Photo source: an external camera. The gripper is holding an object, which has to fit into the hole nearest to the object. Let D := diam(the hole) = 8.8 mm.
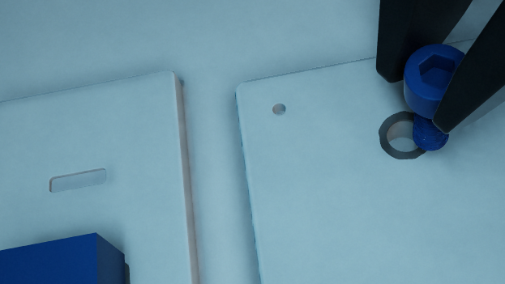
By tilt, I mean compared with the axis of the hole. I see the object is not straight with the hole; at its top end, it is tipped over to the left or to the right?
It is tipped to the left.

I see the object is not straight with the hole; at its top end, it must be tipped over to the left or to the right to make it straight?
It must be tipped to the right.

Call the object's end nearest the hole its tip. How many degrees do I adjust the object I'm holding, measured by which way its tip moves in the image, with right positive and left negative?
-4°

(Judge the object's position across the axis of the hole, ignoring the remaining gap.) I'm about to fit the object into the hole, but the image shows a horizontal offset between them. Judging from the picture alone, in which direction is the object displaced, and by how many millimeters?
Right, 5.8 mm.

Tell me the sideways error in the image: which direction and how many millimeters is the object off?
Right, 5.8 mm

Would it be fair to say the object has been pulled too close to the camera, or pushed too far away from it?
pulled

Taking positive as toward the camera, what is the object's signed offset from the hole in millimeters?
+1.2 mm

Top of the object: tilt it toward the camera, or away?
Away

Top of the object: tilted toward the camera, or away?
Toward
